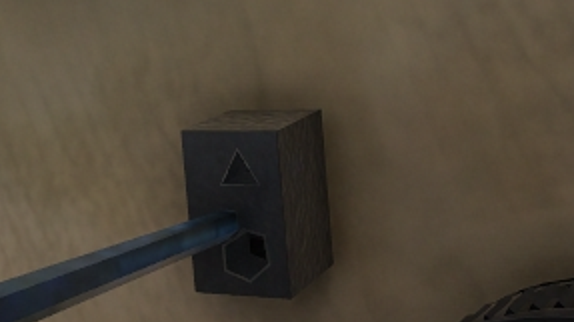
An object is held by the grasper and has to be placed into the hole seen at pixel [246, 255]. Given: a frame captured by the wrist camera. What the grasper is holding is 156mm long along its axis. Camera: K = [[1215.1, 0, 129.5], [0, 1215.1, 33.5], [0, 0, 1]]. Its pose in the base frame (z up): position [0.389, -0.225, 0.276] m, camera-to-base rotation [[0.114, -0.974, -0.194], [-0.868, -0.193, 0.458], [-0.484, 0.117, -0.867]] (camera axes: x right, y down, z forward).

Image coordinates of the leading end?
[226, 224]

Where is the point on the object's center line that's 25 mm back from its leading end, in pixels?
[191, 237]

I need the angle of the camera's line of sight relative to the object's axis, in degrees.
18.2

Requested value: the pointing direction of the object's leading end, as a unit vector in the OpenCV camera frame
[0.37, 0.04, 0.93]

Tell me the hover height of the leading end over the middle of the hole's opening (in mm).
1

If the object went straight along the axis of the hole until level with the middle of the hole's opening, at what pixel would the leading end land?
[228, 223]

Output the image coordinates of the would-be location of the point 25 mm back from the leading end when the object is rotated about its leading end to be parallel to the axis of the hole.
[177, 254]

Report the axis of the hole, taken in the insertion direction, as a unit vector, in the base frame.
[0.00, 0.00, -1.00]

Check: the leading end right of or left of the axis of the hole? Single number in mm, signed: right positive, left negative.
-5

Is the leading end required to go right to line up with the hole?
yes

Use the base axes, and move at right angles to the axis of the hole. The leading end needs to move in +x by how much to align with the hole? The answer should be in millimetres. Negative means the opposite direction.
-6

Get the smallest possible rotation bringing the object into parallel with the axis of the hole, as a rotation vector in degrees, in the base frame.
[-6, -10, 0]

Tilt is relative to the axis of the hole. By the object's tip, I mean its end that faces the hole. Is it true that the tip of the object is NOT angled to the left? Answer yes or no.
no

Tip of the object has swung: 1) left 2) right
1

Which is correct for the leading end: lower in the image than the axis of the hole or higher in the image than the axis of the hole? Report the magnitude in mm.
7 mm higher

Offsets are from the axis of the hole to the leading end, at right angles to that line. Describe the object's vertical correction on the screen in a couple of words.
Move it down

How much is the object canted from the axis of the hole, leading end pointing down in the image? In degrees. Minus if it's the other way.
9.1

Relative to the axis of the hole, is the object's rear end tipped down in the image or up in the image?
up
